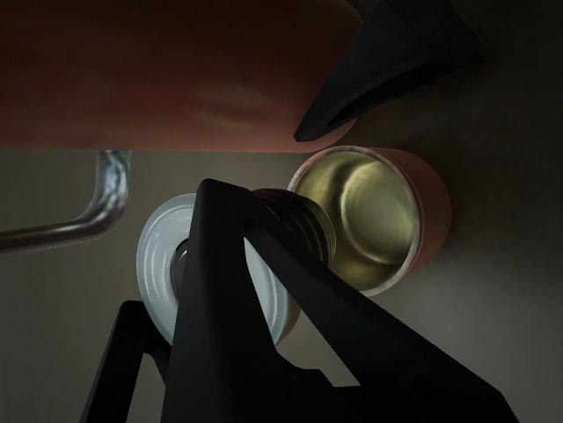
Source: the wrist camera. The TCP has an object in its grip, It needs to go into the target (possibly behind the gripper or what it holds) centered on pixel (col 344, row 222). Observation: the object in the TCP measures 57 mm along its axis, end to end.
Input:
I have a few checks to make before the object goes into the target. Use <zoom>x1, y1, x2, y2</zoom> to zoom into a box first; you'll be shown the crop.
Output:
<zoom>180, 70, 470, 360</zoom>
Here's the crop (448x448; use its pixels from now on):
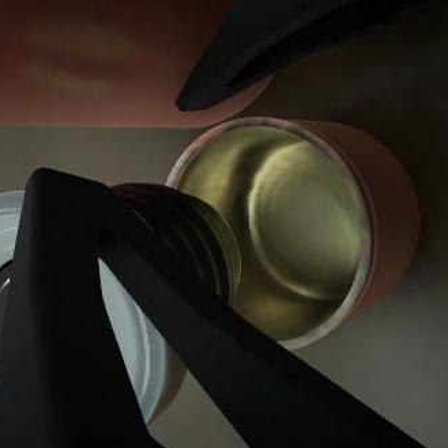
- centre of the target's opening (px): (254,235)
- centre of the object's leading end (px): (180,257)
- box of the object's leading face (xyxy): [124, 191, 242, 320]
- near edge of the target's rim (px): (356,210)
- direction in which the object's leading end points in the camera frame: [0.49, -0.20, 0.85]
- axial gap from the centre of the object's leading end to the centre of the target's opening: 28.6 mm
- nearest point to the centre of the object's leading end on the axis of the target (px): (196,250)
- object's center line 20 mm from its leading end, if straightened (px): (130,269)
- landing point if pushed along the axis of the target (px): (239,242)
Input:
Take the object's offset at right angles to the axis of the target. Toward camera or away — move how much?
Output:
5.1 mm toward the camera.
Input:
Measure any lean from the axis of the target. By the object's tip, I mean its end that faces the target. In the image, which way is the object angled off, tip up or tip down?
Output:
Tip up
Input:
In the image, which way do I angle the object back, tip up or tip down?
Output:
Tip down
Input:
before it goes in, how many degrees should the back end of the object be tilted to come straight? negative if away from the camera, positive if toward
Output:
-4°
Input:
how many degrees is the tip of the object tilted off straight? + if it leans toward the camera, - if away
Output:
-4°
